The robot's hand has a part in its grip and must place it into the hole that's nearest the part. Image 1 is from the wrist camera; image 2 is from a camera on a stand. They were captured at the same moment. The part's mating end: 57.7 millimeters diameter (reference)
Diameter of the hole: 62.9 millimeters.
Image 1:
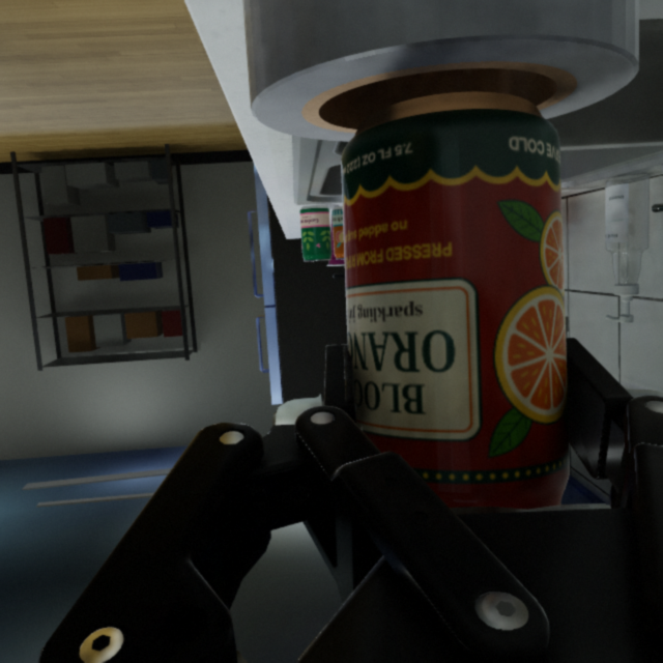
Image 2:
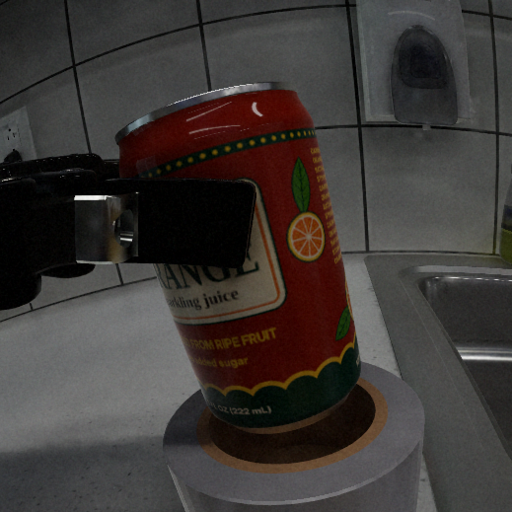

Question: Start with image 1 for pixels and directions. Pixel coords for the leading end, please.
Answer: x=445, y=125

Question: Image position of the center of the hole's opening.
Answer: x=433, y=105

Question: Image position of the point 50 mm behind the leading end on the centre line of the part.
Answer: x=451, y=308

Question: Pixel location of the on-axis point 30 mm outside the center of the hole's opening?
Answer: x=437, y=217

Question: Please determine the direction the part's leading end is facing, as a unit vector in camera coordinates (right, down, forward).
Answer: [-0.04, -1.00, -0.01]

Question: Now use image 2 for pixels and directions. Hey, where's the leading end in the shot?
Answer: x=287, y=395

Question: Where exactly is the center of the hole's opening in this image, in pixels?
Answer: x=290, y=411

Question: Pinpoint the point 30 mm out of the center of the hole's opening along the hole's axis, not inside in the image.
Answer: x=280, y=337

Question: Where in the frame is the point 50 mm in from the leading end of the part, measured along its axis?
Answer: x=250, y=268

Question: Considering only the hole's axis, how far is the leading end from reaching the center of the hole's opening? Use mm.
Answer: 5.4 mm

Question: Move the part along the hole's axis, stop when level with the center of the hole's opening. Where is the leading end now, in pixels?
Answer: x=289, y=407

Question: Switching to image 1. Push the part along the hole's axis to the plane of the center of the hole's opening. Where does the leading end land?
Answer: x=444, y=104

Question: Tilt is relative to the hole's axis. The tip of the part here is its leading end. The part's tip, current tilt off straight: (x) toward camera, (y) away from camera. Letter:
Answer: y

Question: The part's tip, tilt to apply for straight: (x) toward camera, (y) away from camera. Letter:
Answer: x

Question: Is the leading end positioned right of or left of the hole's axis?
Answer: right

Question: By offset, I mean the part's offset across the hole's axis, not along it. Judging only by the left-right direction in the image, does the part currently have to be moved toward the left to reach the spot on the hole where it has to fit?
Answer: Yes

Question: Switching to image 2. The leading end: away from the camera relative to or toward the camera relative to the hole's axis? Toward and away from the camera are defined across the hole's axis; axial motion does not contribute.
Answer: away
